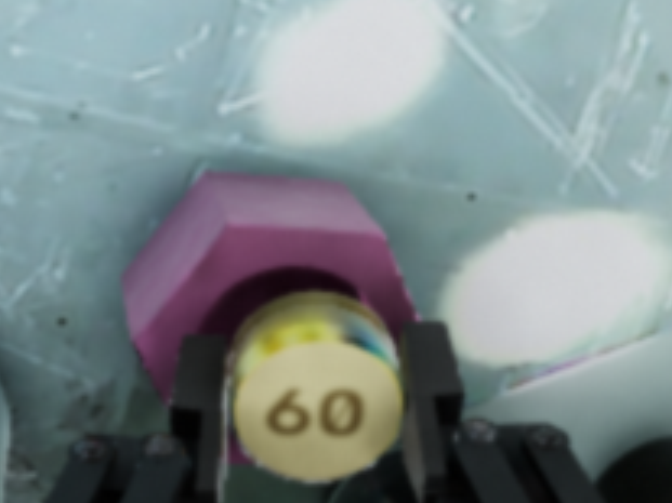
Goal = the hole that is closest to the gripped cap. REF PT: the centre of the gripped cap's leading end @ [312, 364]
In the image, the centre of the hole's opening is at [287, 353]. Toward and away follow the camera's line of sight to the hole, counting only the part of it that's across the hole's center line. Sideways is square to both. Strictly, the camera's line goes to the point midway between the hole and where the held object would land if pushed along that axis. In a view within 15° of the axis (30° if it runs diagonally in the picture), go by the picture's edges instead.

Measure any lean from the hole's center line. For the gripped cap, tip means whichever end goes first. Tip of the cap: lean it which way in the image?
Left
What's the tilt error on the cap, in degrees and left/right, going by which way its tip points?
9.8° right
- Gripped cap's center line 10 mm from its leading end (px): [314, 391]
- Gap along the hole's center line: 5.5 mm
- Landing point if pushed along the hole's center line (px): [305, 351]
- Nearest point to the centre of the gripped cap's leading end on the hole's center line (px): [294, 366]
